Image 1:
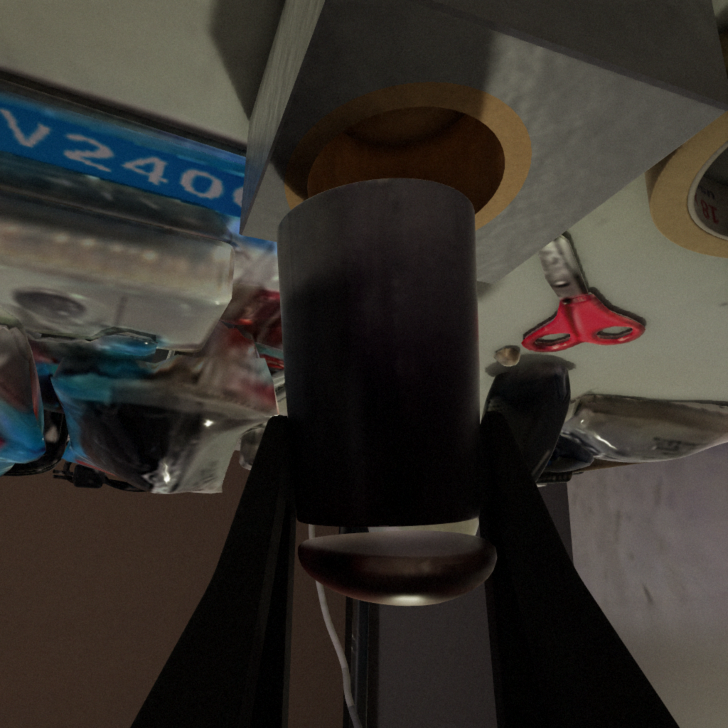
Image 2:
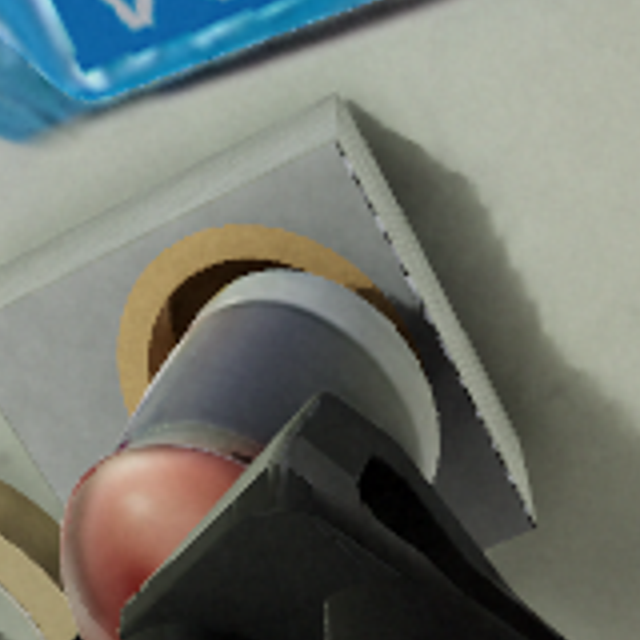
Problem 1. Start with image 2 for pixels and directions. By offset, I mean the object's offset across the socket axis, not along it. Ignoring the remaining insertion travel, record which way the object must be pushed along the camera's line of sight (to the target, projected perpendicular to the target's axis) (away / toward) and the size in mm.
Away, 3.4 mm
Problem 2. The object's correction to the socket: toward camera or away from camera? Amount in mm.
Away from camera, 3.4 mm.
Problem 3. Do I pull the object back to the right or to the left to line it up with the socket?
left
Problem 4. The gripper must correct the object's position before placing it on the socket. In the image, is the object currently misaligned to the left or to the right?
To the right
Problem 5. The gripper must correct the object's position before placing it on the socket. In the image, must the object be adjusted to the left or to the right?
To the left
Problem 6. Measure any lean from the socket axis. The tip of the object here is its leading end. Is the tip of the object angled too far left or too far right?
Too far right
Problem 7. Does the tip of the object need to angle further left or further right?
Further left
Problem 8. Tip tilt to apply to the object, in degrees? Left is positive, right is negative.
+9°
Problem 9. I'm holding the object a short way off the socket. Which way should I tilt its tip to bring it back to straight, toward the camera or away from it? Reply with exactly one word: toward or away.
toward
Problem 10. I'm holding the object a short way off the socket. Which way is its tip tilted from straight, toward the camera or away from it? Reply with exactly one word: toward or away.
away
